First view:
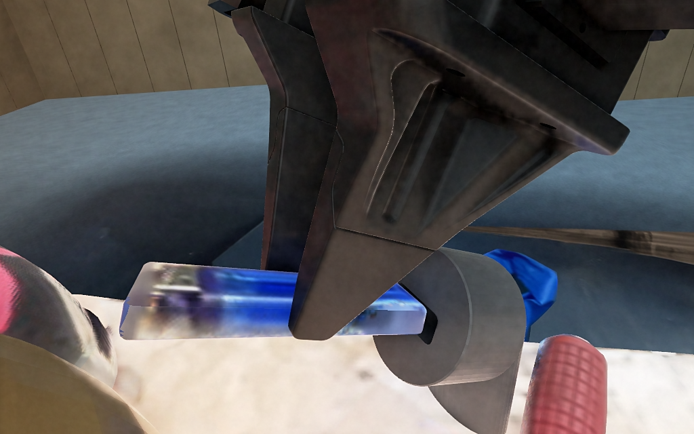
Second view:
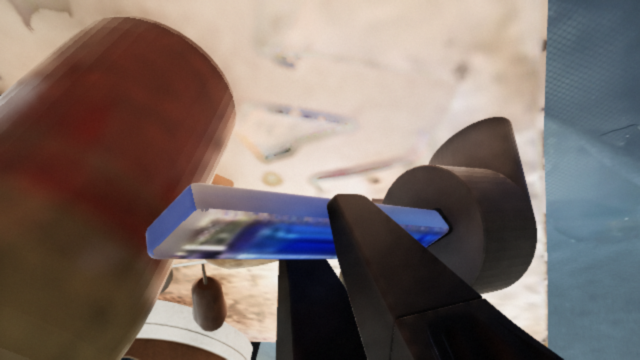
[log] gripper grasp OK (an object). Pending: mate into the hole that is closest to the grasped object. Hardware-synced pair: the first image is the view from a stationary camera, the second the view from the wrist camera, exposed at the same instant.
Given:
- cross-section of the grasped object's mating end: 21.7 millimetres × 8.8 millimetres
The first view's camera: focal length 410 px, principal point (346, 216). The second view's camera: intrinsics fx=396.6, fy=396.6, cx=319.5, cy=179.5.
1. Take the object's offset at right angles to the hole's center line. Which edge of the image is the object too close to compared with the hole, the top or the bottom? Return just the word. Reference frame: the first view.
top
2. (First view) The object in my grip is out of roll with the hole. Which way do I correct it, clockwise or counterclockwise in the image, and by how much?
Clockwise, by 4°.
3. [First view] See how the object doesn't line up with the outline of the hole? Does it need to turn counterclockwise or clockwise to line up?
clockwise
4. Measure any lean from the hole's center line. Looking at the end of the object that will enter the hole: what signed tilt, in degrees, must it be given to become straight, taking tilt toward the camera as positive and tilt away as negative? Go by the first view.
-5°
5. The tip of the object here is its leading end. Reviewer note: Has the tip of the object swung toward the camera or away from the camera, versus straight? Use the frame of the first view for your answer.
The tip has swung 5° toward the camera.
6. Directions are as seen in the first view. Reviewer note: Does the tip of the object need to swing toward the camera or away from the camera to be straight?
The tip needs to swing 5° away from the camera.
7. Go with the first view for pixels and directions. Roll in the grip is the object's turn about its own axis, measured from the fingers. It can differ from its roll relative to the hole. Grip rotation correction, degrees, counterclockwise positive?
-2°
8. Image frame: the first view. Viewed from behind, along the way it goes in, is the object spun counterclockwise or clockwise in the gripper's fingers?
counterclockwise
